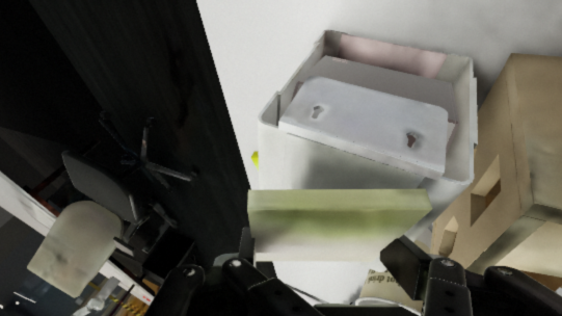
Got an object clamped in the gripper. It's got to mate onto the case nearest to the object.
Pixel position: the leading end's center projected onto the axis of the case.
(322, 244)

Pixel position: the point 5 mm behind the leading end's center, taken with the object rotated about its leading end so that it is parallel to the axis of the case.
(318, 231)

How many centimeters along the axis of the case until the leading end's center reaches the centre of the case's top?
2.6 cm

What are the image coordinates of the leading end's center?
(321, 224)

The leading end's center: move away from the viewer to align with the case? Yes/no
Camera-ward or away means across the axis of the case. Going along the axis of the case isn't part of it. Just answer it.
Yes

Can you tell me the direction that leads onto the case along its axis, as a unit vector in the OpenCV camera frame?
[0.43, -0.72, 0.55]

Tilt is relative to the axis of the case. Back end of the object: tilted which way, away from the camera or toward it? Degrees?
Away from the camera, 6.6°

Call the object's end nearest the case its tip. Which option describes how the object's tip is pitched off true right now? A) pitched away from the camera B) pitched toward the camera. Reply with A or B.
B

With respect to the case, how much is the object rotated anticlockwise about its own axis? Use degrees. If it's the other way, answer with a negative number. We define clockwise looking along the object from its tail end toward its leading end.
-0.2

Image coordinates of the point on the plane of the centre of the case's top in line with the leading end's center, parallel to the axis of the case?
(334, 190)

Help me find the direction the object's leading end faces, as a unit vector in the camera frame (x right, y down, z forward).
[0.01, -0.85, 0.52]

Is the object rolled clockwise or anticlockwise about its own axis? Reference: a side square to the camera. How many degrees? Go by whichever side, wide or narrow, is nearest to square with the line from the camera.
Clockwise, 11.8 degrees

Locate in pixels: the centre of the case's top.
(334, 212)

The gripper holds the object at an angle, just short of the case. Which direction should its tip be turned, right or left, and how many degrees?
Right, 24.8 degrees

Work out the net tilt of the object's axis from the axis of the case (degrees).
25.6 degrees
